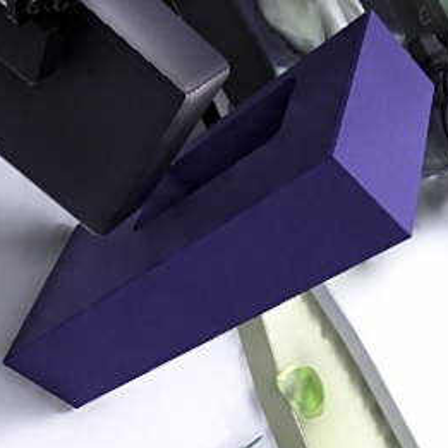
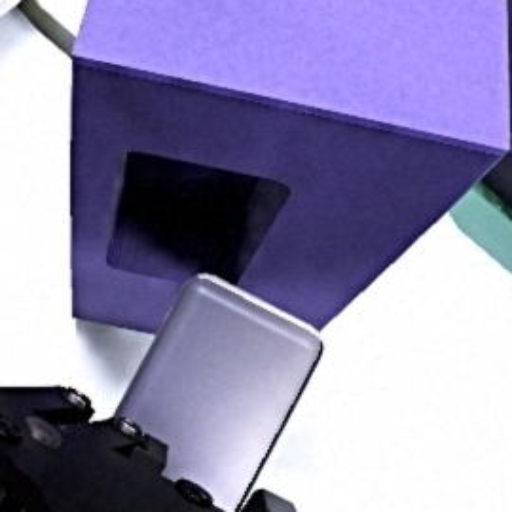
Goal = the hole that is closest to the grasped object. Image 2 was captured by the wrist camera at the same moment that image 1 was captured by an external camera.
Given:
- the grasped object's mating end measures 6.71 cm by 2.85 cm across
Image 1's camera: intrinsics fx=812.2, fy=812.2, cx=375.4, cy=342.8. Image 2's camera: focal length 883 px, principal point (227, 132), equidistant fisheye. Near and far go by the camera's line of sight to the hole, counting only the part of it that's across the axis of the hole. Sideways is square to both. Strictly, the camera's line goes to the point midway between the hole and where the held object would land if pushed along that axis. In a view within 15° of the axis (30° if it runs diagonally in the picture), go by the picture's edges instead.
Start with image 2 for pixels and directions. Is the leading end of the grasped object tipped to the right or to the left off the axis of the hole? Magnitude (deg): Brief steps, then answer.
Leading end at (249, 304)
30 mm back along its center line: (184, 428)
If it were straight, that would be at (228, 441)
The difference has a component of 45.4 px to the left
At about 4.81 px/mm, that's 45.4 / 4.81 = 9.4 mm
Its back end leans asin(9.4 / 30) = 18° that way, so its leading end points to the right
Answer: right, 18°
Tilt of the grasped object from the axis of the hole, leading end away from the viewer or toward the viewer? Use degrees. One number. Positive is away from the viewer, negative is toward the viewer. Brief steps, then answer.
If it were straight, the grasped object would be seen about 73° from end-on
It's seen about 87° from end-on
Its back end leans 87 - 73 = 14° away from the viewer, so its leading end points toward the viewer
Answer: -14
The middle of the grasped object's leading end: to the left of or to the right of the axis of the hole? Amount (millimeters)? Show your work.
Leading end at (249, 304), hole at (184, 233)
Gap along the axis ≈ 13.5 mm
Pushed straight in, it lands at (258, 246)
Its miss has a component of 74.9 px to the right
Scale that way ≈ 4.57 px/mm
Offset = 74.9 / 4.57 = 16.4 mm
Answer: right, 16.4 mm
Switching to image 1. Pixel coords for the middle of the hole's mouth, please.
(211, 156)
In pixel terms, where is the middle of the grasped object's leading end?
(166, 158)
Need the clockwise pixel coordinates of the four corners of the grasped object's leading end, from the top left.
(191, 99), (236, 67), (146, 205), (102, 241)
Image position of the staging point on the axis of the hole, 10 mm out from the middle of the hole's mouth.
(188, 135)
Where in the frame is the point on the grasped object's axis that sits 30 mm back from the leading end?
(86, 89)
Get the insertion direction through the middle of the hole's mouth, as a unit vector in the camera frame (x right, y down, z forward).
[0.63, 0.55, 0.54]
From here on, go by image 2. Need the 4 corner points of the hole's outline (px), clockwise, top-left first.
(118, 147), (296, 184), (231, 292), (104, 267)
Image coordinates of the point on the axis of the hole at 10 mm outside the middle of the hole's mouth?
(176, 275)
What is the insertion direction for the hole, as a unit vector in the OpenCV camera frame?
[0.15, -0.87, 0.46]
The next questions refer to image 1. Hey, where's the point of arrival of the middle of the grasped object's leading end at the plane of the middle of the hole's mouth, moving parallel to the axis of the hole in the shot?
(199, 187)
